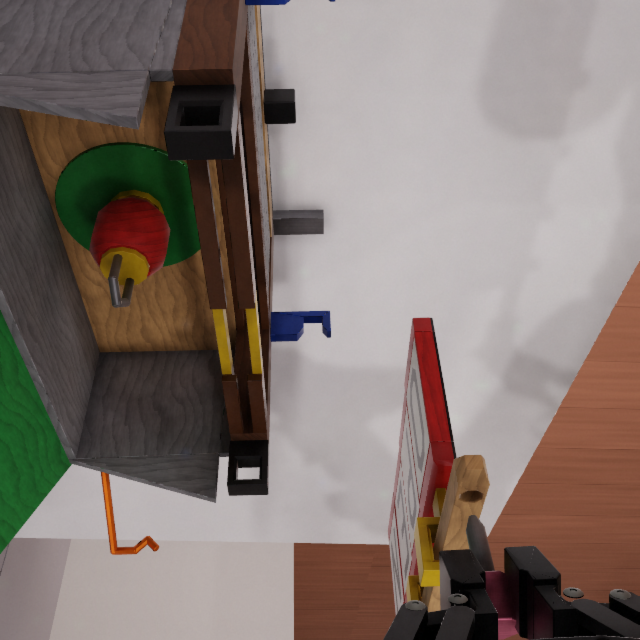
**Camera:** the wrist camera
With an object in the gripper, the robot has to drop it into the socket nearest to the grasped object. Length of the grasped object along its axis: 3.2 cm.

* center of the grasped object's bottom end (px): [472, 516]
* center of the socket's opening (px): [471, 496]
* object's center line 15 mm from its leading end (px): [483, 566]
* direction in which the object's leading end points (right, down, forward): [-0.06, -0.71, 0.70]
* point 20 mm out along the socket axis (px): [483, 563]
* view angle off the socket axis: 61.4°
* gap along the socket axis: 6.6 mm
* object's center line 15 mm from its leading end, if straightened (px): [481, 567]
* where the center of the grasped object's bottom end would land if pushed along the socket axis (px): [468, 495]
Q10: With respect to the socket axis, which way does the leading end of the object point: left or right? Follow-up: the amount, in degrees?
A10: 2.1° left
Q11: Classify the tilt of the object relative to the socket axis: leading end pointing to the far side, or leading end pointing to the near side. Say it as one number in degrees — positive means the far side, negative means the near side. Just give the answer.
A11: 1.4
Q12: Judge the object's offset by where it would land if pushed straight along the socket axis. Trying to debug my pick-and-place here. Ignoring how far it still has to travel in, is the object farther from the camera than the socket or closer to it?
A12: Closer
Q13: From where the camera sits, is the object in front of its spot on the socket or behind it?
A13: in front
